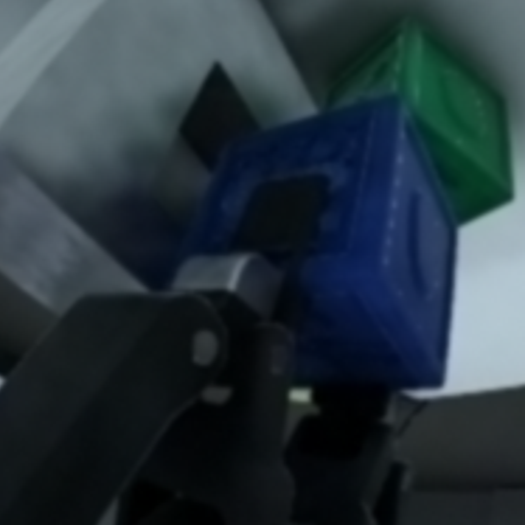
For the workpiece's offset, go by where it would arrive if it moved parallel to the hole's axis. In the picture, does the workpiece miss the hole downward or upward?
It misses downward in the picture.

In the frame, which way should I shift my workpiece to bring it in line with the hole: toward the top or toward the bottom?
top

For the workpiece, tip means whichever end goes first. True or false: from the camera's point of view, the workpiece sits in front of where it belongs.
True

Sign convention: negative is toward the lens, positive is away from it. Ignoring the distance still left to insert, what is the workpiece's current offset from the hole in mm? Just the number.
-6.6

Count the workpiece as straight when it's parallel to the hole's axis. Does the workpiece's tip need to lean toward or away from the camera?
It needs to lean toward the camera.

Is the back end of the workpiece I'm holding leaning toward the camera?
Yes.

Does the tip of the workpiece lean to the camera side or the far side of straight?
It leans to the far side, by 4°.

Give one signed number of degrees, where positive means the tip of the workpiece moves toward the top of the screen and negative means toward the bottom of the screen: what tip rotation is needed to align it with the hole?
4

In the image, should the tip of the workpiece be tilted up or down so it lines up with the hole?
up

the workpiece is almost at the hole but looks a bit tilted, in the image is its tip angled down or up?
its tip is angled down.
